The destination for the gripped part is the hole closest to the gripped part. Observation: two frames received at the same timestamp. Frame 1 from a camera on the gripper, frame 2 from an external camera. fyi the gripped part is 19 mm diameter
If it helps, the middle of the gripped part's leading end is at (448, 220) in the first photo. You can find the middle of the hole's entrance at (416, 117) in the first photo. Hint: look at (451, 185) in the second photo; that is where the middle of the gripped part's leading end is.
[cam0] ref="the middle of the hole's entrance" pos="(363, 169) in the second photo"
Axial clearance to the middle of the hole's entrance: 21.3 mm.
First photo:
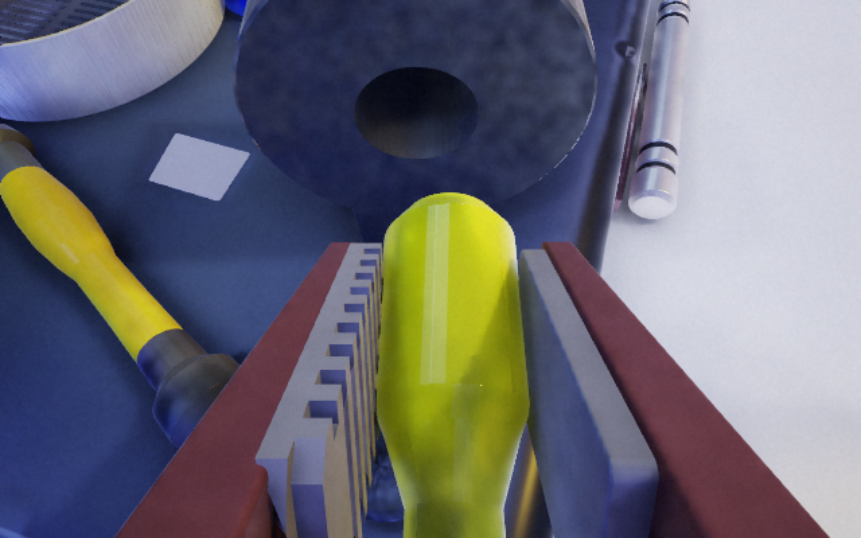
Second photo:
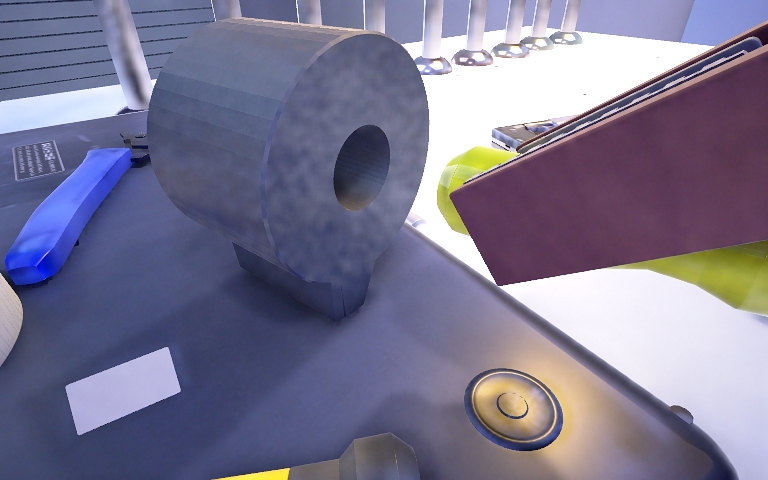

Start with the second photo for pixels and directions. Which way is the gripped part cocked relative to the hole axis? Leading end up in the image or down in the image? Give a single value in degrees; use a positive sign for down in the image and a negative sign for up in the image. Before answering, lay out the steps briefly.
Leading end at (451, 185)
50 mm back along its center line: (732, 258)
If it were straight, that would be at (726, 268)
The difference has a component of 11.4 px up in the image
At about 6.5 px/mm, that's 11.4 / 6.5 = 1.8 mm
Its tail end leans asin(1.8 / 50) = 2° that way, so its leading end points down in the image
Answer: 2
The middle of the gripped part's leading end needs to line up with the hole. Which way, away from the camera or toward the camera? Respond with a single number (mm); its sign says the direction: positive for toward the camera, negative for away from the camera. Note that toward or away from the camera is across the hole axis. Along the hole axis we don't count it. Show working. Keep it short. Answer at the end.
The second photo: leading end at (451, 185), hole at (363, 169)
The first photo: leading end at (448, 220), hole at (416, 117)
Let g be the gap along the axis, d the offset away from the second photo's camera, and s the offset downward in the second photo
s ≈ -2.3 mm
In the second photo it looks 19.5 mm out along the axis: 0.8 g + 0.59 d + 0.01 s = 19.5
In the first photo it looks 4.6 mm across the axis (right is positive): 0.88 d - 0.47 s = 4.6
Solving: g = 21.5 mm, d = 4.0 mm
Answer: 4.0
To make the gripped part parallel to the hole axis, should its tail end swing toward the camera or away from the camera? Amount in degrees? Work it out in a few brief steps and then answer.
If it were straight, the gripped part would be seen about 65° from end-on
It's seen about 63° from end-on
Its tail end leans 65 - 63 = 2° toward the camera, so its leading end points away from the camera
Answer: Away, 2 deg
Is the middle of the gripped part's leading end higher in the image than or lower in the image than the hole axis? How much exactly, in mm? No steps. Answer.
Higher, 2.3 mm
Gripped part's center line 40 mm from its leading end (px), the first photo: (455, 509)
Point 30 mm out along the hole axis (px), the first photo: (417, 272)
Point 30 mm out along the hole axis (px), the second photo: (478, 205)
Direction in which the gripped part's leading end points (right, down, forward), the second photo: [-0.78, -0.30, 0.54]
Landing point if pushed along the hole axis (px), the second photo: (375, 162)
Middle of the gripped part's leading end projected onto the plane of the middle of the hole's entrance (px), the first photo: (444, 116)
